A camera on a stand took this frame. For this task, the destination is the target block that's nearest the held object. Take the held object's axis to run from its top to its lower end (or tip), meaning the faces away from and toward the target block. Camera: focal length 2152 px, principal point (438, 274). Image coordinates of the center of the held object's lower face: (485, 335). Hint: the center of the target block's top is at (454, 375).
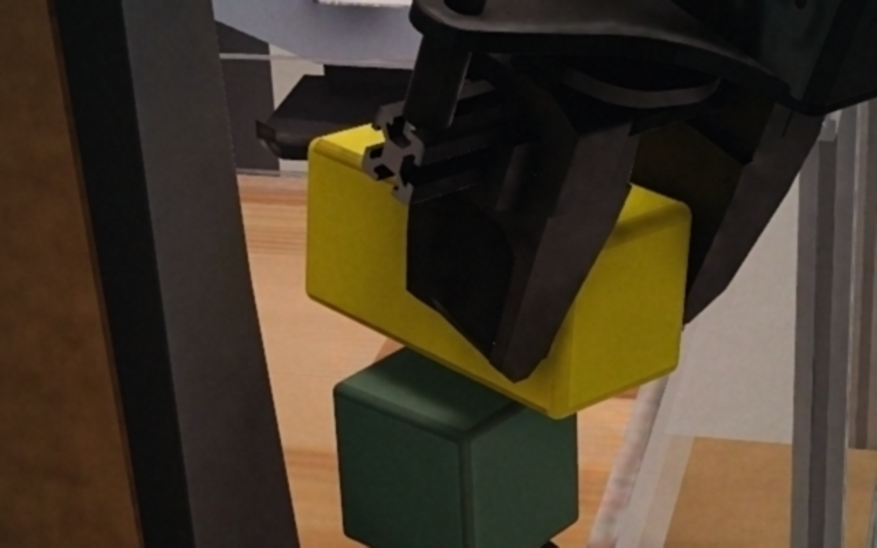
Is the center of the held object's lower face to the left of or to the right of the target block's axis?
right
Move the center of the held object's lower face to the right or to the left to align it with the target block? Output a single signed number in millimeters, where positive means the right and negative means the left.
-5.4
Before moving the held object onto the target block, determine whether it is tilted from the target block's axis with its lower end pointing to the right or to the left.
left
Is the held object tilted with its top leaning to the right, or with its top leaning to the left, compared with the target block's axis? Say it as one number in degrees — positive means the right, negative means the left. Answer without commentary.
5
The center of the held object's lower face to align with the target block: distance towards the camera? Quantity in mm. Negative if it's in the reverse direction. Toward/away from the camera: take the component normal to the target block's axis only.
1.8
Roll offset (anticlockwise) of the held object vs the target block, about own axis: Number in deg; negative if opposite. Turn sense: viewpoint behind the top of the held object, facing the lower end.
-5
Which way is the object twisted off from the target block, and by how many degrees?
Clockwise, 5°
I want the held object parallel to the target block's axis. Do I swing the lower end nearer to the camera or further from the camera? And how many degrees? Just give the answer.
2 deg further
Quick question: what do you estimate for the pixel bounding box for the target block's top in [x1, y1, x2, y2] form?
[327, 319, 580, 437]
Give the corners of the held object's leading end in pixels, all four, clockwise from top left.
(301, 299), (424, 259), (681, 374), (557, 426)
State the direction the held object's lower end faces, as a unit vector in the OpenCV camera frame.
[-0.04, 0.92, 0.39]
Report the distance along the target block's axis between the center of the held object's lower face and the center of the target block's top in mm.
6.1 mm
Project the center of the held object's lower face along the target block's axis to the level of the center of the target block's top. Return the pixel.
(487, 368)
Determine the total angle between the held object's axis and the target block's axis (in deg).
5
